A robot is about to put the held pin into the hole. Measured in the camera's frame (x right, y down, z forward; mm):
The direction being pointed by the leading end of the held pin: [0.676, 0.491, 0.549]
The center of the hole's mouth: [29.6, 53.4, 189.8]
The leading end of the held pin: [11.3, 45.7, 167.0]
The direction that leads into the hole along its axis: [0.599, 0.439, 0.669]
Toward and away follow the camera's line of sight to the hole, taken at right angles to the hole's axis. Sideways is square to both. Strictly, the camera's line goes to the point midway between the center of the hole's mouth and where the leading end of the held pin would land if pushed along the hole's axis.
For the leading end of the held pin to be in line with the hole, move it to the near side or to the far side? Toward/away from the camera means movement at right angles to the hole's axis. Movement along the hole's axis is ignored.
Far side

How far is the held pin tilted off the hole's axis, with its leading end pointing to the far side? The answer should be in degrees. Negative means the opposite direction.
-8

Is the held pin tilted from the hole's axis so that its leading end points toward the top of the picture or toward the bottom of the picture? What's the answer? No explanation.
Down

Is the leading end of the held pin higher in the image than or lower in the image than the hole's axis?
Lower
